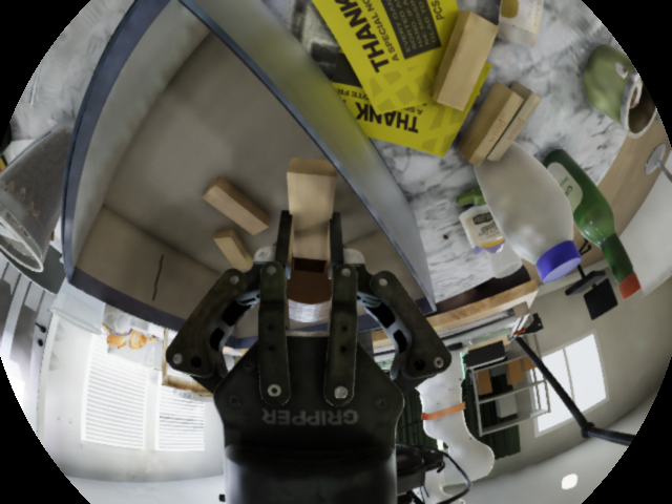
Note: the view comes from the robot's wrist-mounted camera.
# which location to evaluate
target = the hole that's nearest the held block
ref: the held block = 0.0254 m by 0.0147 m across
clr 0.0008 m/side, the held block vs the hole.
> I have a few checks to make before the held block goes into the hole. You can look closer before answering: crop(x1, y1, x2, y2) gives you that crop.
crop(240, 140, 390, 290)
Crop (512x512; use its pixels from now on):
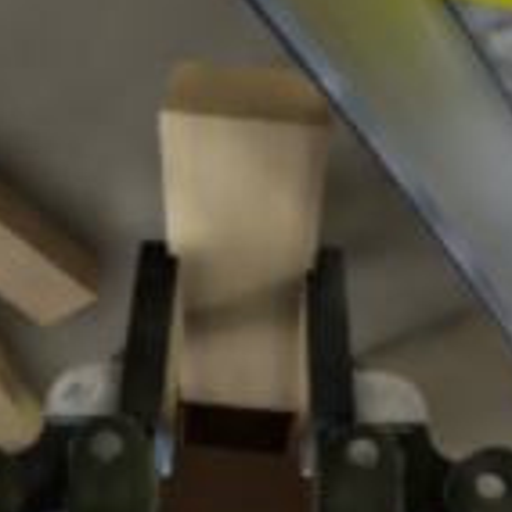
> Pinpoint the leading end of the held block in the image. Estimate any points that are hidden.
(242, 380)
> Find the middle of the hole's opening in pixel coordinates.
(239, 419)
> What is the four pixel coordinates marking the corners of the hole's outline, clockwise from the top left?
(185, 383), (299, 396), (296, 456), (176, 443)
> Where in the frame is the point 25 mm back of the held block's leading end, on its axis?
(243, 307)
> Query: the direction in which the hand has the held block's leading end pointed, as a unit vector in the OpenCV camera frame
[-0.09, 0.58, 0.81]
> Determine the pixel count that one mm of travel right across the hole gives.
4.3
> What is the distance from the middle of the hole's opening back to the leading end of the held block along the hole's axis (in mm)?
11 mm
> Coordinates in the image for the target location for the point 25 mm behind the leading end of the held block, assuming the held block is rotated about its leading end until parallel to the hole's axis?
(252, 309)
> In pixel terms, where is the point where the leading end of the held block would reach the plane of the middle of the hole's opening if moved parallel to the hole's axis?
(238, 407)
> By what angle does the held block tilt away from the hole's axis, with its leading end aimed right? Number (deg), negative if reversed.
+4
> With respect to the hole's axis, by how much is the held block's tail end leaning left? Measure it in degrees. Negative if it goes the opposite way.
+4
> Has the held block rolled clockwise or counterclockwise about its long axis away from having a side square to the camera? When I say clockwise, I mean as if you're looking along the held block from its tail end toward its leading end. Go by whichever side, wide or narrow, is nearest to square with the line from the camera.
Clockwise
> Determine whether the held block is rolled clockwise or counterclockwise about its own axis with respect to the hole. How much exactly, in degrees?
Clockwise, 2°
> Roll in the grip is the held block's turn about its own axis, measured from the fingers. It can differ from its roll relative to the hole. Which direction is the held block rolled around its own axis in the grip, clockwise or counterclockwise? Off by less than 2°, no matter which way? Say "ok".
Clockwise
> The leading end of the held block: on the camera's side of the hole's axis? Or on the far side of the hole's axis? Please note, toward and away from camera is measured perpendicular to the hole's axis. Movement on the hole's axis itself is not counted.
Far side
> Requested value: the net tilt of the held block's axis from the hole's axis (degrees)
4°
